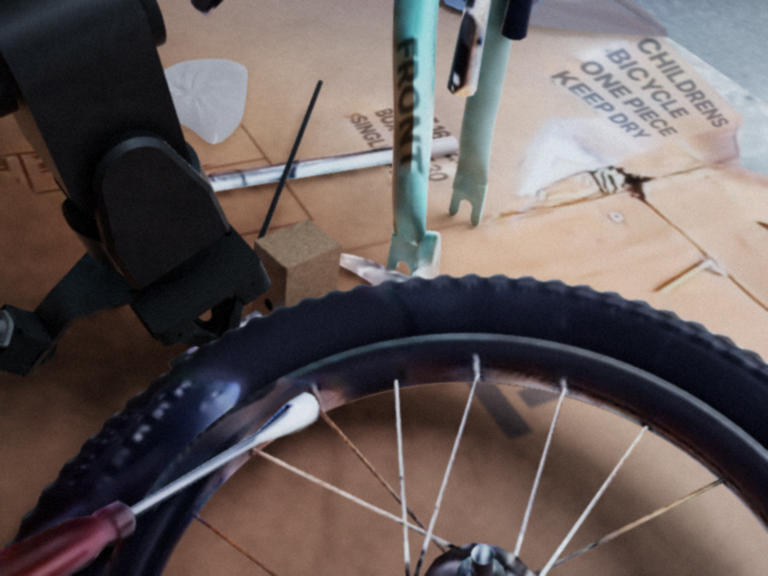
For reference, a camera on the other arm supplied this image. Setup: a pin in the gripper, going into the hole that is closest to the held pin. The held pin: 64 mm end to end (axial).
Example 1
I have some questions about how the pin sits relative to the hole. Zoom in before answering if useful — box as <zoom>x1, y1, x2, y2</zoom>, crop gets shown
<zoom>190, 260, 290, 360</zoom>
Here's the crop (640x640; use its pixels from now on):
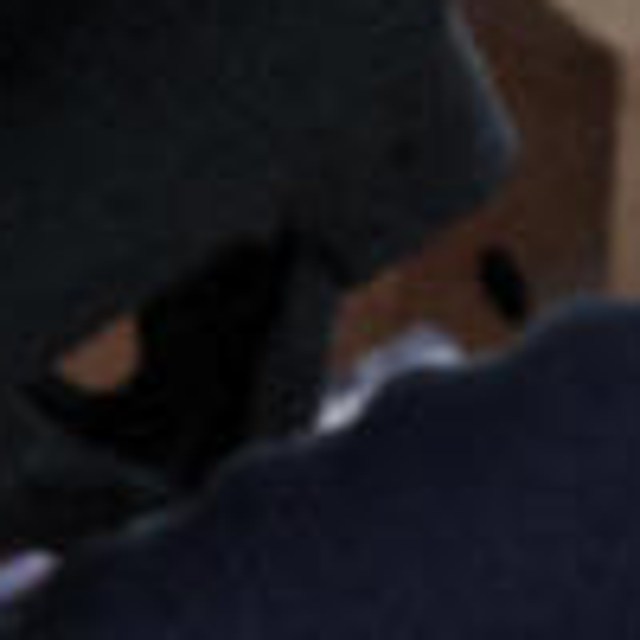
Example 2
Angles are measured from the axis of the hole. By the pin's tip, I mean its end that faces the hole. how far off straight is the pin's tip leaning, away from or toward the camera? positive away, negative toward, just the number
-14°
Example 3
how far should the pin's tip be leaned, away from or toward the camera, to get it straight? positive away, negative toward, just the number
+14°
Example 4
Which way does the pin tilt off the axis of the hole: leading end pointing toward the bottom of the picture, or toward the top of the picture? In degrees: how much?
5° up
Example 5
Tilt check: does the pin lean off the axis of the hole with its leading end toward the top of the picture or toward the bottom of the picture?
Up
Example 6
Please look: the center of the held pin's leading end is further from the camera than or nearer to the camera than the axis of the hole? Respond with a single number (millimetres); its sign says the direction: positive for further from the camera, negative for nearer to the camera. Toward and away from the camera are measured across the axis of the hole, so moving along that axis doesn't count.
5
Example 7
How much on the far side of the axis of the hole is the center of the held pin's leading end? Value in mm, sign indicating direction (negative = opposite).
5
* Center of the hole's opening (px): (503, 285)
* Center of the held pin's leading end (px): (451, 353)
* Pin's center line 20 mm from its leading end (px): (275, 454)
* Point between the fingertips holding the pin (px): (213, 522)
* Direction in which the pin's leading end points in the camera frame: [0.80, -0.48, 0.35]
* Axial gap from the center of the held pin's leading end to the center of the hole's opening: 6 mm
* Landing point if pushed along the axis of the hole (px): (497, 331)
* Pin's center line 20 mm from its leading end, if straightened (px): (282, 430)
